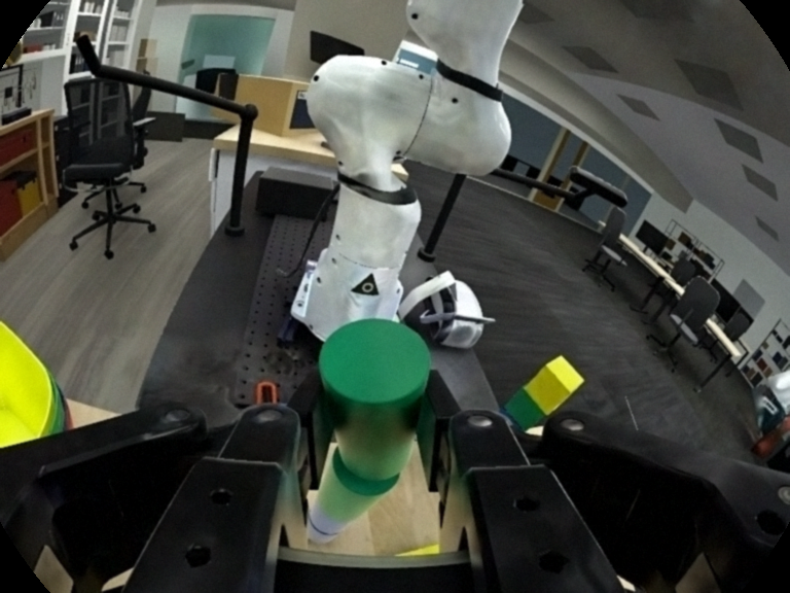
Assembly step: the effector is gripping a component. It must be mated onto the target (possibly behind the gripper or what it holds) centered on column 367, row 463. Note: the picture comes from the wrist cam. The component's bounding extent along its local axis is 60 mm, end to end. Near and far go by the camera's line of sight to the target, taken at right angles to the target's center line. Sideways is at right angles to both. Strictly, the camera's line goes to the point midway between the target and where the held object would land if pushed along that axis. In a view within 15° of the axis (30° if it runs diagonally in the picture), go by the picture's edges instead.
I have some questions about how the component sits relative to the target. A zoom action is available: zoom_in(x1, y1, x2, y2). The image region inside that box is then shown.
zoom_in(240, 310, 510, 580)
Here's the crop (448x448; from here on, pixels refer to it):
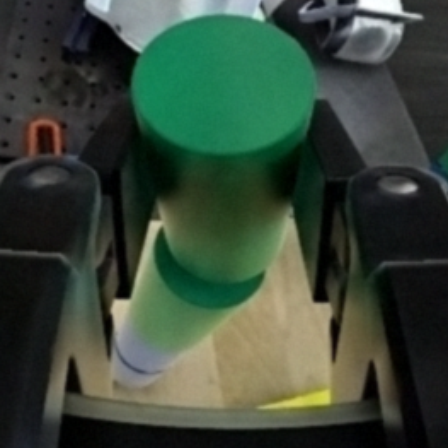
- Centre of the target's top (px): [211, 254]
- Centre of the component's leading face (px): [225, 229]
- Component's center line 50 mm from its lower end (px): [223, 111]
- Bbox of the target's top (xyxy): [155, 204, 267, 308]
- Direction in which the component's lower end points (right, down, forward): [-0.04, 0.78, 0.62]
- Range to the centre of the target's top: 13.7 cm
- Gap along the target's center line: 6.4 mm
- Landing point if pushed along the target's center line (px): [218, 238]

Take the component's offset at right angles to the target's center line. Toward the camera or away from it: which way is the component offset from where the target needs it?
Away

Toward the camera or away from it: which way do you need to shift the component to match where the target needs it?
Toward

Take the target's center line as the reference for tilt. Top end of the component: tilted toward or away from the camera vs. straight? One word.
toward

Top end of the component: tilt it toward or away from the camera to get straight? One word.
away

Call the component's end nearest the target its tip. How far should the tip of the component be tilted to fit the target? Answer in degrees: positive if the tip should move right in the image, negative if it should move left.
-13°

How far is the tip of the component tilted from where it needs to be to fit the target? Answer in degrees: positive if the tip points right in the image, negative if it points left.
+13°
